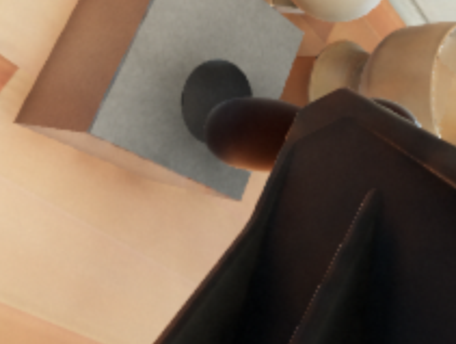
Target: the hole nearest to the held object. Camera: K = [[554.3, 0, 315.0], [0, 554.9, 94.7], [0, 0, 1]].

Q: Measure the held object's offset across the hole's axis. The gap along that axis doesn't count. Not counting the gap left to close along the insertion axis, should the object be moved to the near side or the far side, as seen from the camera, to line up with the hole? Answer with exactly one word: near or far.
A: near
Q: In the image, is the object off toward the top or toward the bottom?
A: Bottom
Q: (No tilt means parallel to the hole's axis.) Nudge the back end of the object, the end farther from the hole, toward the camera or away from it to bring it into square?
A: Away from it
